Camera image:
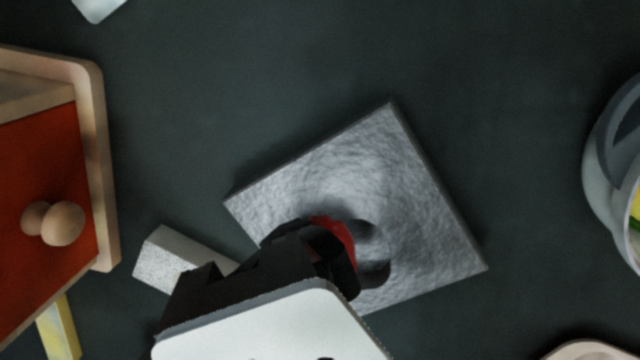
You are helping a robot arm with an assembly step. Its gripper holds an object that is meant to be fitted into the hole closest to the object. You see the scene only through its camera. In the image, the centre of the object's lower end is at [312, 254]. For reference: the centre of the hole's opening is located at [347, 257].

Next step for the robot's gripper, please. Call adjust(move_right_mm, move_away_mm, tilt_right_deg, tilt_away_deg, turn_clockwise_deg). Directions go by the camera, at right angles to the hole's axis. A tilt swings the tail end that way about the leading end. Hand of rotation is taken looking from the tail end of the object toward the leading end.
adjust(20.3, 4.2, -7, 1, 0)
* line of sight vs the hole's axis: 38°
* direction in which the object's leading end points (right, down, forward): [0.02, -0.44, 0.90]
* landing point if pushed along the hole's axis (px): [315, 244]
